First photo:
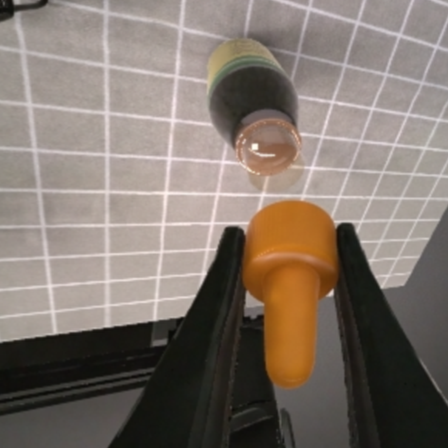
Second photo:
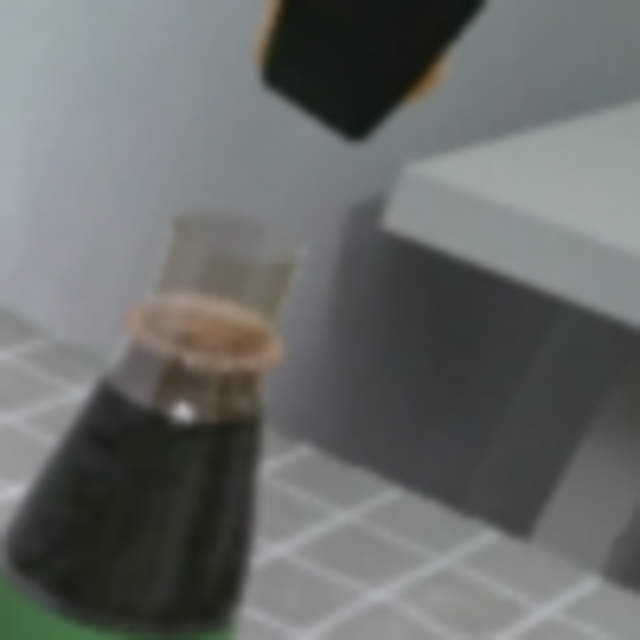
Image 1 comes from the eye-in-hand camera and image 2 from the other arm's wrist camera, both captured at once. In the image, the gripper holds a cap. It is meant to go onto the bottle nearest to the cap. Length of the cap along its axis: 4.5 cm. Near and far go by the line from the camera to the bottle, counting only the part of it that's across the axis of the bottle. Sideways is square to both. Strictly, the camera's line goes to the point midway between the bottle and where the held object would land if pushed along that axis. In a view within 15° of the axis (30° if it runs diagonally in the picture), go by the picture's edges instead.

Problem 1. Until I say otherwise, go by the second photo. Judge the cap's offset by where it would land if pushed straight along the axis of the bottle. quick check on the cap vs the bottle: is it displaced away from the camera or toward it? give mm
toward the camera, 2.1 mm
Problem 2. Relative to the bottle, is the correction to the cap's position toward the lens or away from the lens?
Away from the lens
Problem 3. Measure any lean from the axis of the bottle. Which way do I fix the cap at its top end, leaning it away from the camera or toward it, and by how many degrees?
Away from the camera, 14°
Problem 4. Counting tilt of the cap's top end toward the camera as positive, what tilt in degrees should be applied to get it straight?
-14°
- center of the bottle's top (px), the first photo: (270, 151)
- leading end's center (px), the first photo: (291, 233)
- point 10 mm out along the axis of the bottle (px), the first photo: (274, 163)
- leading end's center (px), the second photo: (346, 62)
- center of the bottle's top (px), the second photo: (209, 317)
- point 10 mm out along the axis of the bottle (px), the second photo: (229, 261)
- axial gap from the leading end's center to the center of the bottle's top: 43.8 mm
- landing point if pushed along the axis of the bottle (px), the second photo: (246, 330)
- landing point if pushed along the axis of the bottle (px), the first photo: (270, 165)
